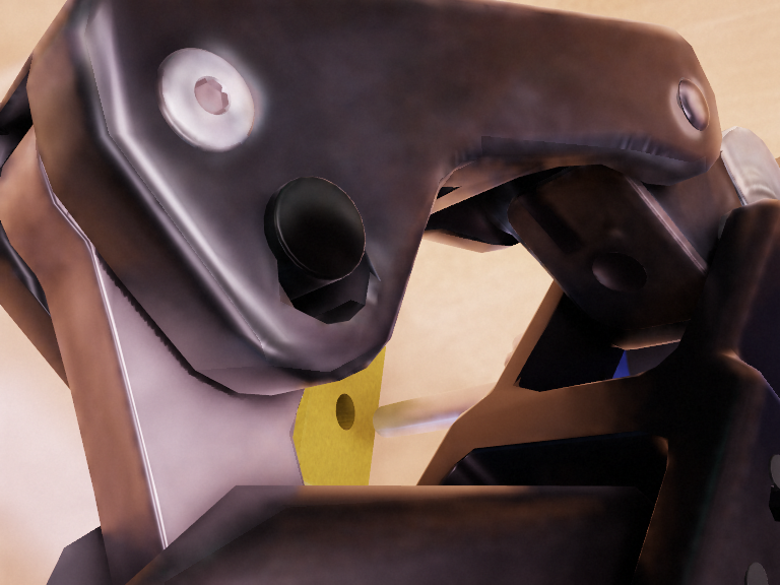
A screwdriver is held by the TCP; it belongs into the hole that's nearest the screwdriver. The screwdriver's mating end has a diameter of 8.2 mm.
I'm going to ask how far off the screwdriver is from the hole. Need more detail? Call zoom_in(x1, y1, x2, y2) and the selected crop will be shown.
zoom_in(260, 240, 520, 500)
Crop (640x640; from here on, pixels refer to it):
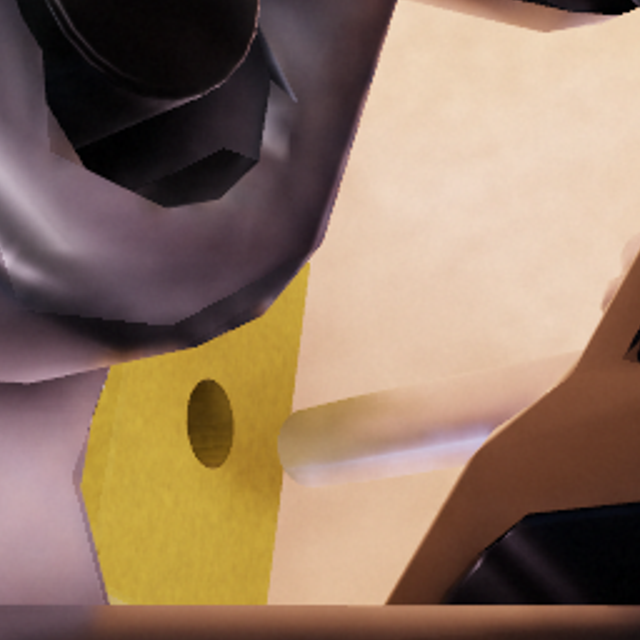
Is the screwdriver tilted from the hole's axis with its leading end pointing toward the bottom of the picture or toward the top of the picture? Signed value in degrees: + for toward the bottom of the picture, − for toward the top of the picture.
4
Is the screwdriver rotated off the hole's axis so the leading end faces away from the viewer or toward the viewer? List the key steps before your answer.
If it were straight, the screwdriver would be seen about 62° from end-on
It's seen about 38° from end-on
Its tail end leans 62 - 38 = 24° toward the viewer, so its leading end points away from the viewer
Final answer: Away
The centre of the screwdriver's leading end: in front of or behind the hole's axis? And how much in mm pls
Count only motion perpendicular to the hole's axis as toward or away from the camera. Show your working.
Leading end at x=308, y=448, hole at x=210, y=423
Gap along the axis ≈ 11.1 mm
Pushed straight in, it lands at x=211, y=454
Its miss has a component of 1.2 px toward the viewer
Scale that way ≈ 5.15 px/mm
Offset = 1.2 / 5.15 = 0.2 mm
Final answer: In front, 0.2 mm
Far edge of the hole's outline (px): x=234, y=422
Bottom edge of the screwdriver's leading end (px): x=313, y=488
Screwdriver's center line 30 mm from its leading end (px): x=520, y=409
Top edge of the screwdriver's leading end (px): x=304, y=407
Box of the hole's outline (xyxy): [186, 378, 233, 469]
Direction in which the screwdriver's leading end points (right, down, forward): [-0.61, 0.23, 0.76]
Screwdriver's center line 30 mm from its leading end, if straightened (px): x=599, y=429
